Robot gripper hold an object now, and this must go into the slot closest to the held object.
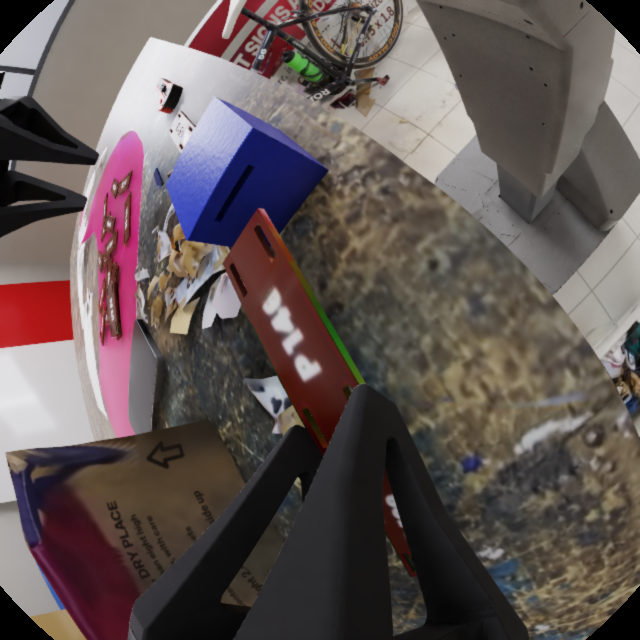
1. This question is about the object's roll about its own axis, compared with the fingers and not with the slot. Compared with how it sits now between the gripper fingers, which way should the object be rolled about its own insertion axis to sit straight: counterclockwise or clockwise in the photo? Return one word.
clockwise
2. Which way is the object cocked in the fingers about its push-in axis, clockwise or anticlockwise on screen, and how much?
anticlockwise, 7.2°
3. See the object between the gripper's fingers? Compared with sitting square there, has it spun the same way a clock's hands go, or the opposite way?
It has spun the opposite way to a clock's hands, by 7.2°.
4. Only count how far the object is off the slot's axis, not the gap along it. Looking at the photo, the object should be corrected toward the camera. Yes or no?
No
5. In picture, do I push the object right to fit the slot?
Yes
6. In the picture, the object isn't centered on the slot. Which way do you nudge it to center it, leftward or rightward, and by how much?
Rightward, 6 mm
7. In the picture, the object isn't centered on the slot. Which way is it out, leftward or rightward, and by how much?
Leftward, 6 mm
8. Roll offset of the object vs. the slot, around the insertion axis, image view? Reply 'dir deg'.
ccw 6.7
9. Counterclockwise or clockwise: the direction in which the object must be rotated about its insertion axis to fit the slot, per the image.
clockwise
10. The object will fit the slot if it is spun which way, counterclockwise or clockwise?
clockwise
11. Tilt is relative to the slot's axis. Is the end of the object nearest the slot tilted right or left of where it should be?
right
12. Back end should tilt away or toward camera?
toward
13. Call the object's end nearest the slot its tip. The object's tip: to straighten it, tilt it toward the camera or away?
Away, by 7.8°.
